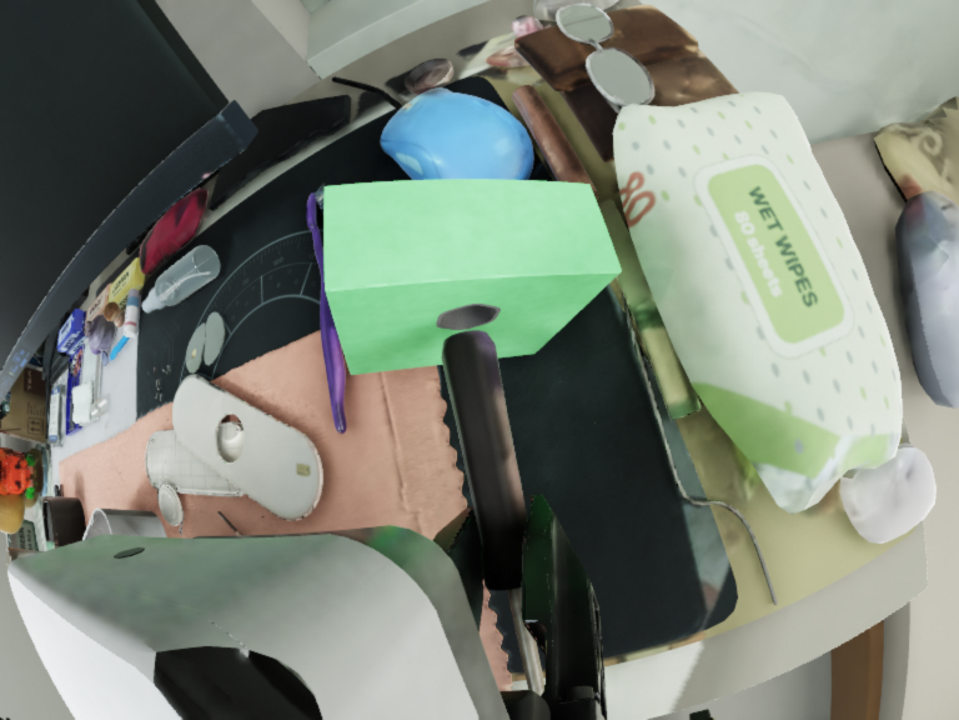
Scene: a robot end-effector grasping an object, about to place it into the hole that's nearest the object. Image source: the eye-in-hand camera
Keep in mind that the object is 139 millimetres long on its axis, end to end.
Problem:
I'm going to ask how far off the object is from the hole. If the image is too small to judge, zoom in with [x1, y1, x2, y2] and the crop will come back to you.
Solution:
[350, 240, 640, 530]
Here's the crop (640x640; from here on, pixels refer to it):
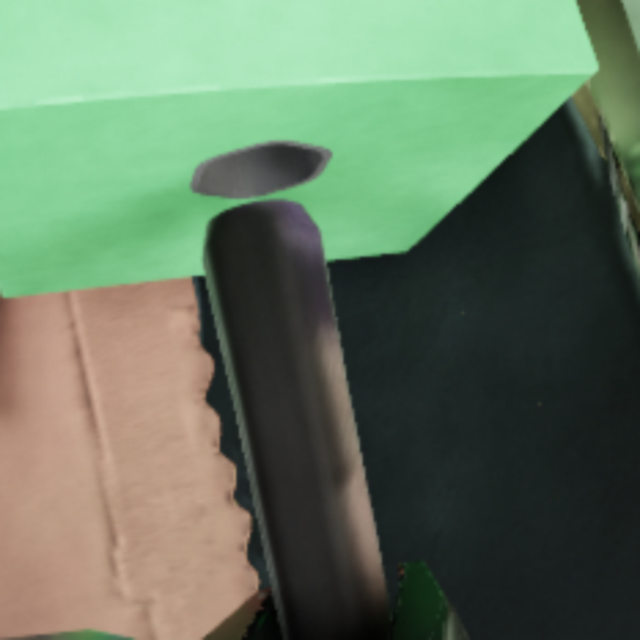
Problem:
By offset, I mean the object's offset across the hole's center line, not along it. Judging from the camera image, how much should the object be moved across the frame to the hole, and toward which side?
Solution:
2.2 mm toward the right
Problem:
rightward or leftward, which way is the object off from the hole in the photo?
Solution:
leftward
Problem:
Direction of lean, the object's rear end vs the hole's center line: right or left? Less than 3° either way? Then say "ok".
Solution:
ok
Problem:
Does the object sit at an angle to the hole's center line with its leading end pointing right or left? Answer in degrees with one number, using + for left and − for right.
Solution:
0.9
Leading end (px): x=253, y=211
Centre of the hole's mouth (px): x=260, y=171
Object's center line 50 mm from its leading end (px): x=316, y=525
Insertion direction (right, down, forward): [-0.18, -0.95, 0.26]
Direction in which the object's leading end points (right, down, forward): [-0.19, -0.94, 0.29]
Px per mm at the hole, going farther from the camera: 2.2
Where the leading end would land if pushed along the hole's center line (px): x=247, y=173
